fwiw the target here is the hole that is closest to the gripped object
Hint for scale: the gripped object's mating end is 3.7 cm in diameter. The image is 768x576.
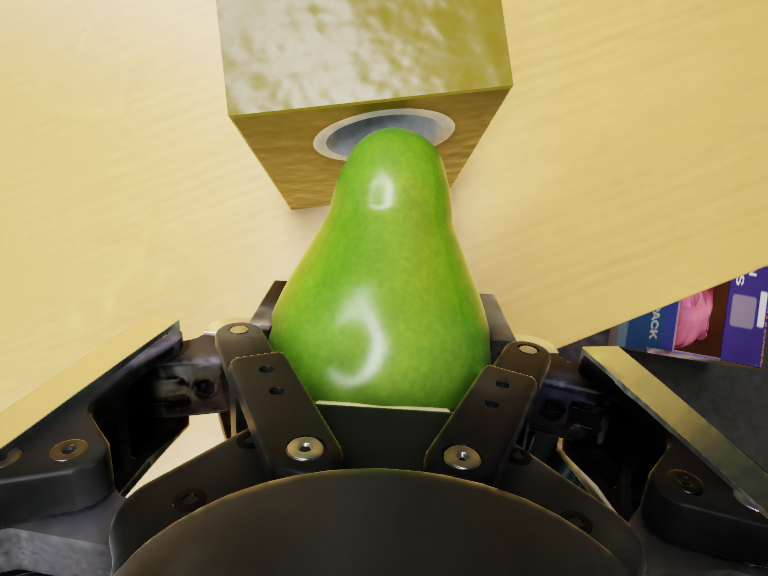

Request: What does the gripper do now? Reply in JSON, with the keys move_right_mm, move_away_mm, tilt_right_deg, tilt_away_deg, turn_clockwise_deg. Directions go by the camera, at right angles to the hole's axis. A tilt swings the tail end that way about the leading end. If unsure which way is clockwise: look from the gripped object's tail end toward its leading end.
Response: {"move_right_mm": -4.7, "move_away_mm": 15.7, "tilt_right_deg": 12, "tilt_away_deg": -2, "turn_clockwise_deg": 0}
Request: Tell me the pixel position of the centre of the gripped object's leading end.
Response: (398, 131)
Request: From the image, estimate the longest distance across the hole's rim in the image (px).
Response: 117 px
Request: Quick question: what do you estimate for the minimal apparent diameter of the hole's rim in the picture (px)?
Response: 41 px
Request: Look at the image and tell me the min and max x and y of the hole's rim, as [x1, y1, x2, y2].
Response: [326, 114, 441, 157]
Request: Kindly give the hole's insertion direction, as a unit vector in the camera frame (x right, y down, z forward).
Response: [-0.12, -0.99, 0.07]
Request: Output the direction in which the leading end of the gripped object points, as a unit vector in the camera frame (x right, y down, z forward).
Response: [0.09, -1.00, 0.01]
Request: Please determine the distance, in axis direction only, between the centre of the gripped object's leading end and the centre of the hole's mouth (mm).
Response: 4.2 mm
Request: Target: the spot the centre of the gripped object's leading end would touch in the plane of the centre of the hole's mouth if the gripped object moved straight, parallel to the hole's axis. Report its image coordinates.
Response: (396, 118)
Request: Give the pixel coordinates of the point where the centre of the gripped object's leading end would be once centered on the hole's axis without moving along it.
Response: (385, 150)
